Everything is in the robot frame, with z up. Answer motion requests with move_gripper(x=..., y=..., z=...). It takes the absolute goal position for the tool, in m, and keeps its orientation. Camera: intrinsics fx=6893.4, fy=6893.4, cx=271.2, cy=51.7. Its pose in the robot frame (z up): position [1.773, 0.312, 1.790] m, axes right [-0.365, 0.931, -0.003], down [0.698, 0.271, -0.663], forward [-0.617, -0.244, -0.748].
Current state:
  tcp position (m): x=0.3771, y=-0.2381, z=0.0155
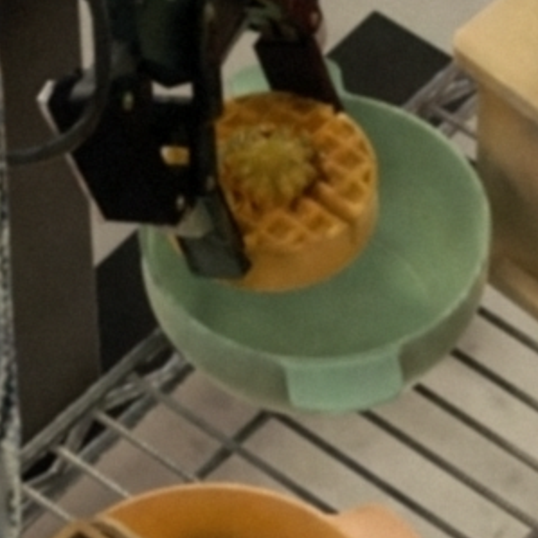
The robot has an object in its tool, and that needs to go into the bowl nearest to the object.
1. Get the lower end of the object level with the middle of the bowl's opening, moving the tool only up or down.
move_gripper(x=0.3771, y=-0.2381, z=0.0136)
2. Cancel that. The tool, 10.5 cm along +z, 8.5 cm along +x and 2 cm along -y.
move_gripper(x=0.4621, y=-0.2581, z=0.1205)
